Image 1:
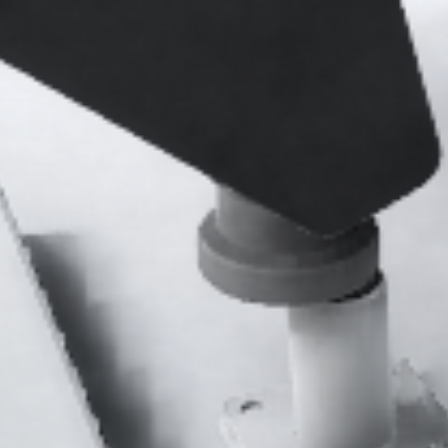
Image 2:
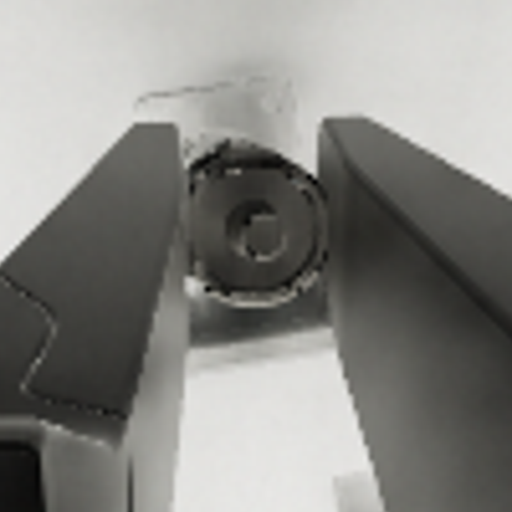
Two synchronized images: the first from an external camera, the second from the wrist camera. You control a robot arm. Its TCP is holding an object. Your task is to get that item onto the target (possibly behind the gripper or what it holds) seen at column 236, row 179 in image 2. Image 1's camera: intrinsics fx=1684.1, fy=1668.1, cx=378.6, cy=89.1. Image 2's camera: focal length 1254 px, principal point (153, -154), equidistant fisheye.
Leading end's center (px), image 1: (288, 263)
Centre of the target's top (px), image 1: (334, 278)
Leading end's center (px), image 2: (240, 218)
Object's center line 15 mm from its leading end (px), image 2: (255, 230)
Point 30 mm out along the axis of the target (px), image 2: (274, 217)
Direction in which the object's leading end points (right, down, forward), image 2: [-0.02, 0.23, 0.97]
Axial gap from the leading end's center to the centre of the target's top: 2.1 mm
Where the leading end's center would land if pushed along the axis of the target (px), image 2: (238, 216)
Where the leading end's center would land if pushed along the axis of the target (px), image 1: (290, 286)

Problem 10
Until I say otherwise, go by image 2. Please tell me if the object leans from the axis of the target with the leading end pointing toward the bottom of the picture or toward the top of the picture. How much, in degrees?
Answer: Down, 4°

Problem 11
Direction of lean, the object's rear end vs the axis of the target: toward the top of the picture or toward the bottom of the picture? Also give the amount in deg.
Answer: Up, 4°

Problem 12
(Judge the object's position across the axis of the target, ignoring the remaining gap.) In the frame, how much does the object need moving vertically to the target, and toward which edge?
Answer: 3.6 mm, toward the top edge

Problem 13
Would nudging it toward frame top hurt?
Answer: No

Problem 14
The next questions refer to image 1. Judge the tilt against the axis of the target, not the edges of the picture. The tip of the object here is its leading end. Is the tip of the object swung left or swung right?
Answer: It's swung left.

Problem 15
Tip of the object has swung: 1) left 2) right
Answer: 1
